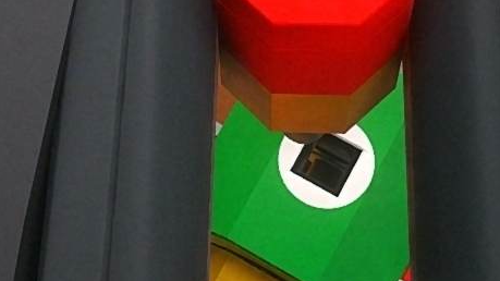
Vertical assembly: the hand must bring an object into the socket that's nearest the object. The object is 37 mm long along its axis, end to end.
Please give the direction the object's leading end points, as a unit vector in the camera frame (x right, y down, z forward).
[0.05, 0.52, 0.85]

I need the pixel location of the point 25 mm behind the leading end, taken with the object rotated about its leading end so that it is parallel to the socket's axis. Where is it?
(310,61)

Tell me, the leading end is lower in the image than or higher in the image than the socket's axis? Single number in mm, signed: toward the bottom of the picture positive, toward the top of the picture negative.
4.6

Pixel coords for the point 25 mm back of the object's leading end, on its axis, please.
(310,12)

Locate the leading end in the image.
(303,129)

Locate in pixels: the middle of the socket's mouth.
(326,160)

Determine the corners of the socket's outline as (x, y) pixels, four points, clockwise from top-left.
(316,127), (359,151), (336,194), (293,169)

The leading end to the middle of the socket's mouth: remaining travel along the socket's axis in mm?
Can't tell exactly from nearly end-on: about 29 to 47 mm. A side view would help.

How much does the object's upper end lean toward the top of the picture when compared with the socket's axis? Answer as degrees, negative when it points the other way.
11

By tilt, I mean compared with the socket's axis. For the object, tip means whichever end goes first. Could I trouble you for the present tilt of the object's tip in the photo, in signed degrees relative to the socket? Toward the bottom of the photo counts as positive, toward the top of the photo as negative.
+11°

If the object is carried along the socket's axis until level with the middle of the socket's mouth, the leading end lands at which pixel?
(295,194)
